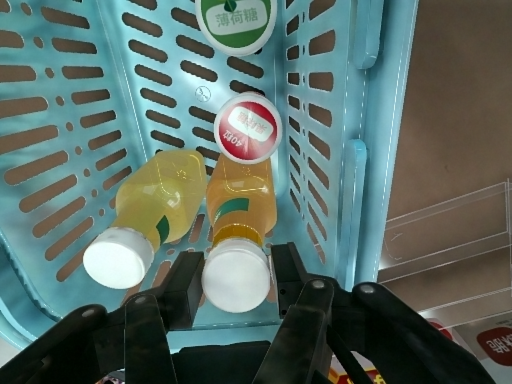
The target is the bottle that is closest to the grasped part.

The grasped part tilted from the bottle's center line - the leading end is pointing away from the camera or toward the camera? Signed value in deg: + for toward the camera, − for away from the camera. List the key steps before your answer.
If it were straight, the grasped part would be seen about 41° from end-on
It's seen about 26° from end-on
Its rear end leans 41 - 26 = 15° toward the camera, so its leading end points away from the camera
Answer: -15
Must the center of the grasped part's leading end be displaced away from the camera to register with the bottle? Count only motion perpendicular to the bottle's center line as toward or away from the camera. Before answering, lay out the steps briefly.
Leading end at (237, 267), bottle at (236, 257)
Gap along the axis ≈ 7.4 mm
Pushed straight on, it lands at (238, 260)
Its miss has a component of 2.1 px away from the camera
Scale that way ≈ 1.27 px/mm
Offset = 2.1 / 1.27 = 1.7 mm
Answer: No
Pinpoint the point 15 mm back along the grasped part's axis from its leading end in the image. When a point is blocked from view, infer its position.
(236, 280)
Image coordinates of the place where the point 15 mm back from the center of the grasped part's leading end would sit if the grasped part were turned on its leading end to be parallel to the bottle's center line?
(235, 286)
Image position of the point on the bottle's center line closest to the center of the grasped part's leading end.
(235, 265)
